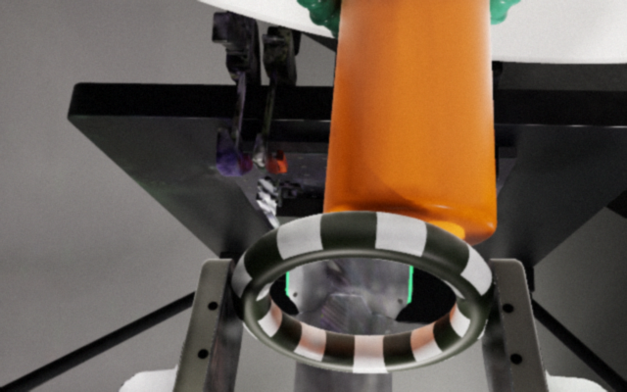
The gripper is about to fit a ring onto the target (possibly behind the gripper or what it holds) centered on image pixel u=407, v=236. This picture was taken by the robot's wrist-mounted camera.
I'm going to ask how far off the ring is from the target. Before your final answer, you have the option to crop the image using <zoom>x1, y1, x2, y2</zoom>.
<zoom>160, 22, 530, 392</zoom>
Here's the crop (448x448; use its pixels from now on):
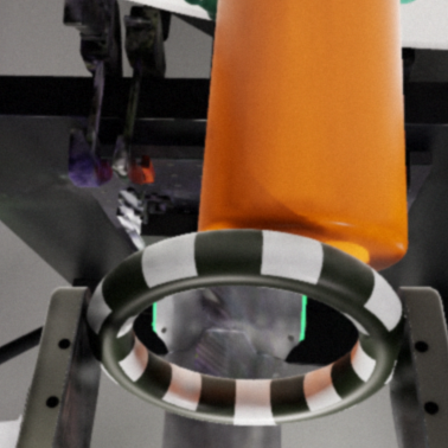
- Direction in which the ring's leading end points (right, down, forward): [0.08, -0.75, 0.65]

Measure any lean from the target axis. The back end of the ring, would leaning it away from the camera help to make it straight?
Yes

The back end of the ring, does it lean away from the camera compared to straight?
No
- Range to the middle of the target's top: 14.4 cm

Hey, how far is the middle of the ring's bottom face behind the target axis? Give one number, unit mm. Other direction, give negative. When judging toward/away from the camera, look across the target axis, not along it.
2.1

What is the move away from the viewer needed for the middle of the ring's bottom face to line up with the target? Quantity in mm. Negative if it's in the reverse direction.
-2.1
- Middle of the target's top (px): (300, 259)
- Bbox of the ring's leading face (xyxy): [97, 223, 398, 388]
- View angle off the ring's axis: 57°
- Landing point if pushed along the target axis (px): (247, 259)
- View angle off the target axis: 75°

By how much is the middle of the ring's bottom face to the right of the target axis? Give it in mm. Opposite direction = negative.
-10.2

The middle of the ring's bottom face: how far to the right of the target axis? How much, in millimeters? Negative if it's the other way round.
-10.2
